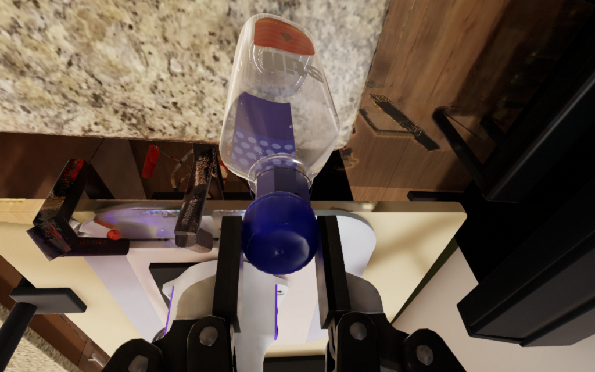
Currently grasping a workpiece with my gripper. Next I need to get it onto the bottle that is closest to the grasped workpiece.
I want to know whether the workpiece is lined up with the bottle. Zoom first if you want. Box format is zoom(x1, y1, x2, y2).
zoom(220, 160, 370, 310)
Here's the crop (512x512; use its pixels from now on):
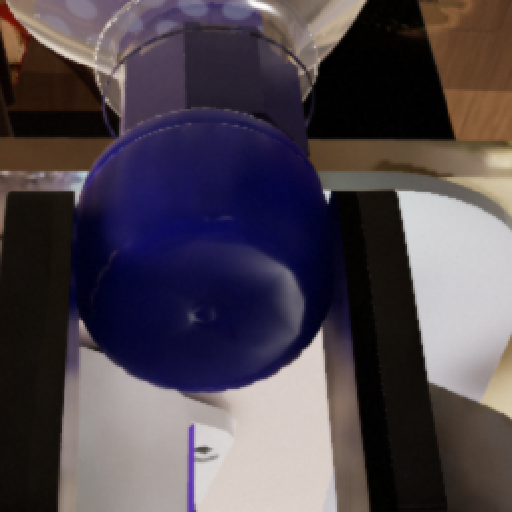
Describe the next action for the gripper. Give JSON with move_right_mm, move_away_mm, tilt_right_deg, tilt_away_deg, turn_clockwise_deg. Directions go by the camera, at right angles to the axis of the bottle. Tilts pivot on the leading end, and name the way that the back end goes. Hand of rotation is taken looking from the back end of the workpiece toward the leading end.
{"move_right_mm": 1.6, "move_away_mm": 2.0, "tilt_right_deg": -1, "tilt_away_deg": 14, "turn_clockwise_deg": 0}
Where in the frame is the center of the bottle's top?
(212, 173)
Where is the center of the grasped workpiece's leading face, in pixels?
(201, 205)
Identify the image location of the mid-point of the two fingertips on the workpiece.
(206, 229)
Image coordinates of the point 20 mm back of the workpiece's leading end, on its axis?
(208, 311)
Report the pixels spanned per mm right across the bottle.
7.4
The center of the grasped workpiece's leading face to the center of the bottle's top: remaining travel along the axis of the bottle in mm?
7.0 mm
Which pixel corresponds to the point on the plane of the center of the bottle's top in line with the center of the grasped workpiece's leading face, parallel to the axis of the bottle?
(200, 164)
